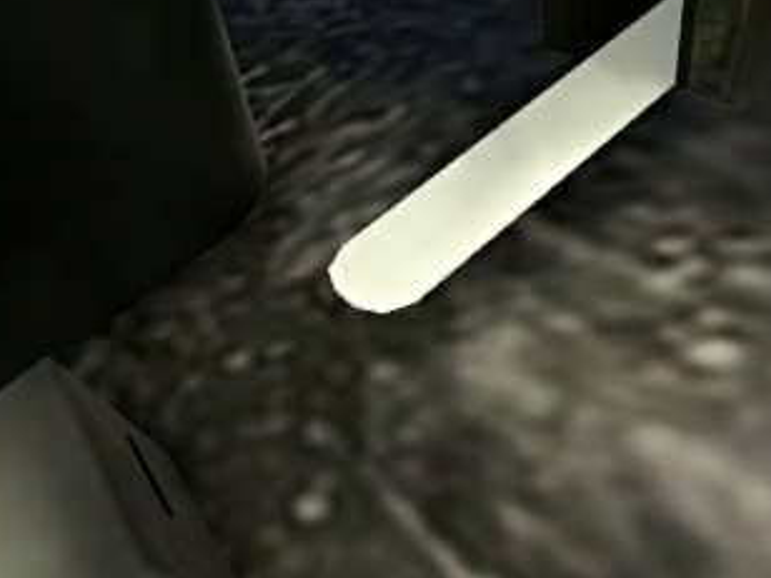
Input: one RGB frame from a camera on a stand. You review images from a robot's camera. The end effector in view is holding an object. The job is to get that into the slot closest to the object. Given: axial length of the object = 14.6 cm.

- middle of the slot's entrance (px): [148, 473]
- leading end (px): [346, 299]
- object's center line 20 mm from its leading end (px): [472, 193]
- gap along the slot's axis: 33.0 mm
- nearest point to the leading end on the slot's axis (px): [362, 319]
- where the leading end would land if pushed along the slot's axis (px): [133, 452]

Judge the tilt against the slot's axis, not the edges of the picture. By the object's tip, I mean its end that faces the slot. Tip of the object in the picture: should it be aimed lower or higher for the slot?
higher

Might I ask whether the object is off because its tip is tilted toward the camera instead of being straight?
Yes
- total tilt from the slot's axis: 6 degrees
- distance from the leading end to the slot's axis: 3.2 mm
